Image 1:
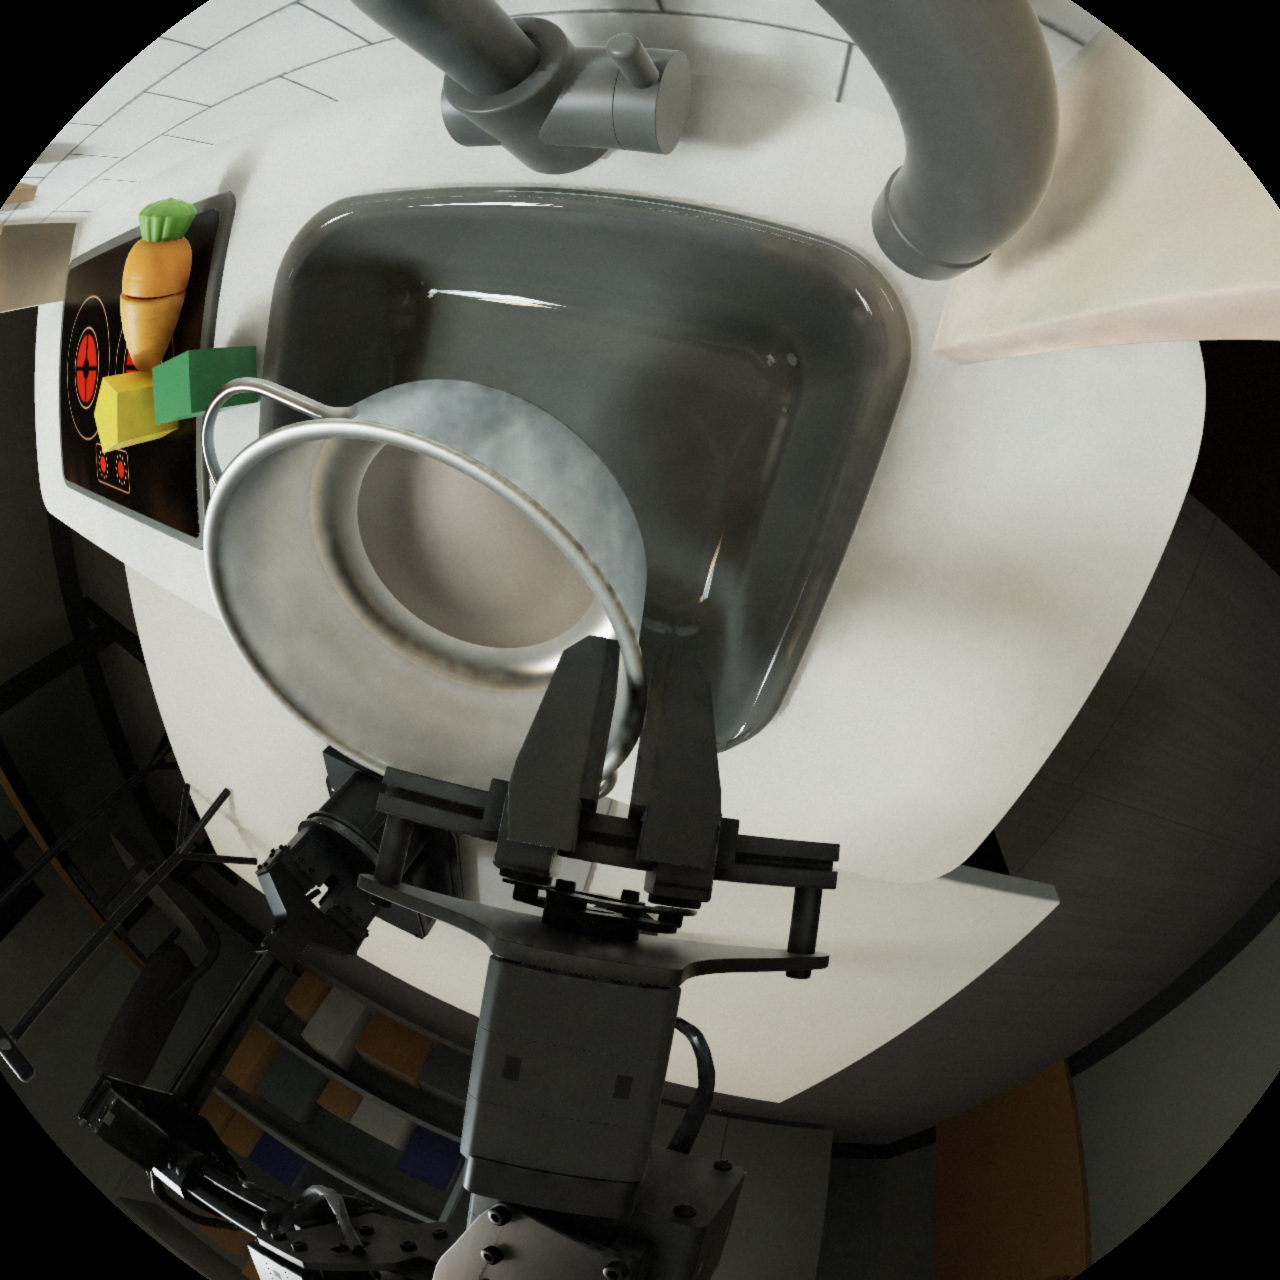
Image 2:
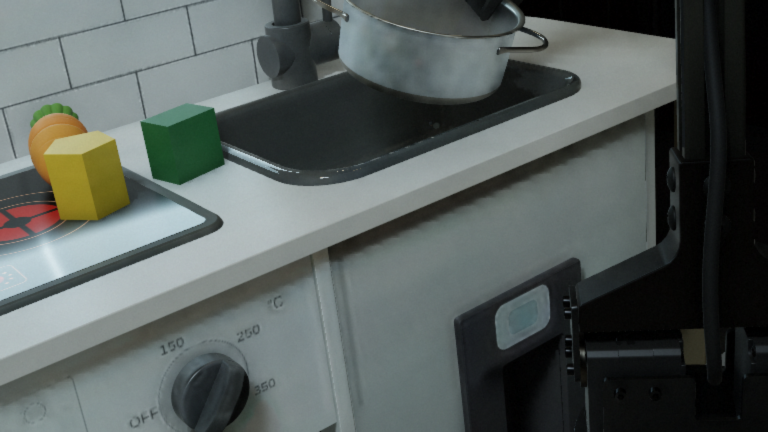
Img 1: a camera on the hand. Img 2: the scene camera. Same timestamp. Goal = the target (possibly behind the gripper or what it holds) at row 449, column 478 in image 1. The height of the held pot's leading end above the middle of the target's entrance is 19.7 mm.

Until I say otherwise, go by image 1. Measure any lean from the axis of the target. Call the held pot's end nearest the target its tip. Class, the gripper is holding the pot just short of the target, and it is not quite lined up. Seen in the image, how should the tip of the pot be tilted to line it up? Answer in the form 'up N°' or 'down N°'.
down 17°

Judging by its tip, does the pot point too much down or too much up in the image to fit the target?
up

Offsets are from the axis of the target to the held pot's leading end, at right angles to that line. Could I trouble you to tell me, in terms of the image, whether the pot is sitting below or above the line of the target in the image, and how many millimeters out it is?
Below, 28.7 mm

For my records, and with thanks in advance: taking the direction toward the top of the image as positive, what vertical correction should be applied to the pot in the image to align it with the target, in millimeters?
+28.7 mm
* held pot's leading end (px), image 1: (470, 547)
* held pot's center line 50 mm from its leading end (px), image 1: (395, 660)
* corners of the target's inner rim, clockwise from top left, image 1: (293, 218), (904, 285), (729, 761), (267, 584)
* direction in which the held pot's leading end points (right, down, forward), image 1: [0.14, -0.67, 0.73]
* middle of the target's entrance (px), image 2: (383, 101)
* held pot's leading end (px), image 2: (418, 74)
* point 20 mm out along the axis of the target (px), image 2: (379, 73)
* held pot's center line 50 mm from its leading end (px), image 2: (432, 3)
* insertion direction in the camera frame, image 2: [0.12, 0.91, 0.40]
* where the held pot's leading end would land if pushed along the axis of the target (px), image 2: (421, 102)
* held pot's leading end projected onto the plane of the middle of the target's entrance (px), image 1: (500, 531)
